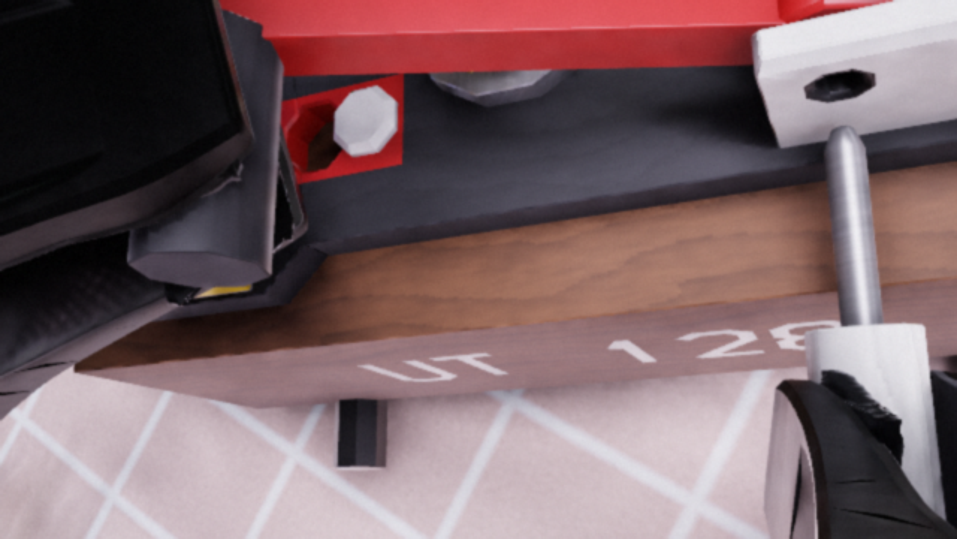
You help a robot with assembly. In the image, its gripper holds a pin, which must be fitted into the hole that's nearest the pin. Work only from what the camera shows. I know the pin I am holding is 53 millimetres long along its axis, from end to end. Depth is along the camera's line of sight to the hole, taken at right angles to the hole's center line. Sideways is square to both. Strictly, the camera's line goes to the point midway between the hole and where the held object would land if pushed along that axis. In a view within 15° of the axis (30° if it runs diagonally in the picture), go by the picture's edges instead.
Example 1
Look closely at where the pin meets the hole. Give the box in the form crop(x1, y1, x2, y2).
crop(547, 0, 957, 410)
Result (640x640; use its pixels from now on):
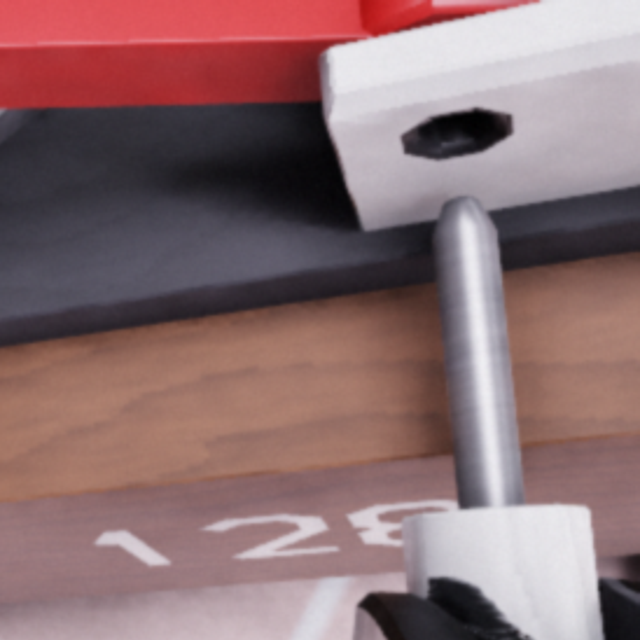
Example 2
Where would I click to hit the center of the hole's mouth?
(456, 134)
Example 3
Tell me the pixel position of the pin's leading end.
(460, 199)
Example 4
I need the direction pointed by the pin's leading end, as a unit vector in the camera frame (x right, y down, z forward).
[-0.04, -0.99, 0.15]
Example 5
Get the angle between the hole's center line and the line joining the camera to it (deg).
64 deg
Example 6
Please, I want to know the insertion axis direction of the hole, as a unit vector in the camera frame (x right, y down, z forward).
[-0.01, -0.96, 0.28]
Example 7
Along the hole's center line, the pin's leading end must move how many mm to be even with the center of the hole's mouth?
1.2 mm
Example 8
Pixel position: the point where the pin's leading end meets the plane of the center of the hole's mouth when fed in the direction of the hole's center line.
(458, 186)
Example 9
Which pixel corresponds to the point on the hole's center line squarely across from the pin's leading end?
(458, 148)
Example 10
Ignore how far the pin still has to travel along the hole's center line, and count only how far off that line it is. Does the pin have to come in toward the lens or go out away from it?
in
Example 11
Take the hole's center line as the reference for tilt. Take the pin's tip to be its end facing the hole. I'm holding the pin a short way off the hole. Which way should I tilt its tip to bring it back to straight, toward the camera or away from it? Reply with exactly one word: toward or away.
away
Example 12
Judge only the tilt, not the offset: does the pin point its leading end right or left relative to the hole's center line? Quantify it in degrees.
right, 1 deg
